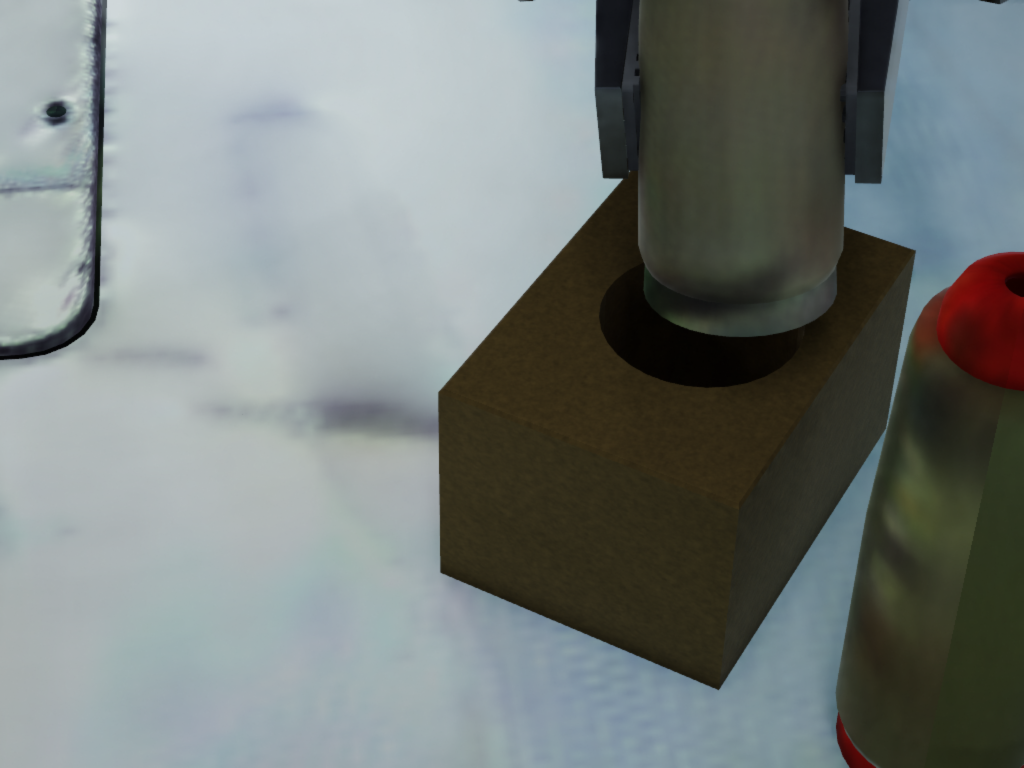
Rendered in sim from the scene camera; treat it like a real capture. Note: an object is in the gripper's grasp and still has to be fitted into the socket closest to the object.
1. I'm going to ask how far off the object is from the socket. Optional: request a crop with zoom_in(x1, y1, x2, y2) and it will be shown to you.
zoom_in(394, 0, 1024, 630)
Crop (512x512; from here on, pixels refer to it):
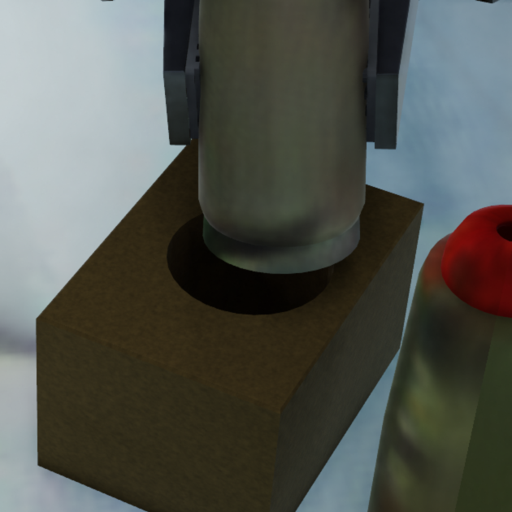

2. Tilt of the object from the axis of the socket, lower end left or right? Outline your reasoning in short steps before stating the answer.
Lower end at (281, 233)
50 mm back along its center line: (283, 40)
If it were straight, that would be at (299, 59)
The difference has a component of 17.1 px left
At about 4.51 px/mm, that's 17.1 / 4.51 = 3.8 mm
Its back end leans asin(3.8 / 50) = 4° that way, so its lower end points right
So: right

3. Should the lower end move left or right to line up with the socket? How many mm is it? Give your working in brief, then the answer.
Lower end at (281, 233), socket at (250, 258)
Gap along the axis ≈ 11.4 mm
Pushed straight in, it lands at (277, 269)
Its miss has a component of 28.2 px right
Scale that way ≈ 4.12 px/mm
Offset = 28.2 / 4.12 = 6.8 mm
So: left, 6.8 mm

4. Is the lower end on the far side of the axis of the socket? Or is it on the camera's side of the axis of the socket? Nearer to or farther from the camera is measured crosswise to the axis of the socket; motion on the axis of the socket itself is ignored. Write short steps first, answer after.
Lower end at (281, 233), socket at (250, 258)
Gap along the axis ≈ 11.4 mm
Pushed straight in, it lands at (277, 269)
Its miss has a component of 8.2 px towards the camera
Scale that way ≈ 2.67 px/mm
Offset = 8.2 / 2.67 = 3.1 mm
So: camera's side

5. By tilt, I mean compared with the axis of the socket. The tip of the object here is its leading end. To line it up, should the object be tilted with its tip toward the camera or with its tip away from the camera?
Tilt it 9° with its tip away from the camera.

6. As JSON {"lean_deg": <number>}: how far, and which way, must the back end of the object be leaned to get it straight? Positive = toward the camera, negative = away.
{"lean_deg": 9}
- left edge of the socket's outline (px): (166, 251)
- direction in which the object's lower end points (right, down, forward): [0.04, 0.84, 0.53]
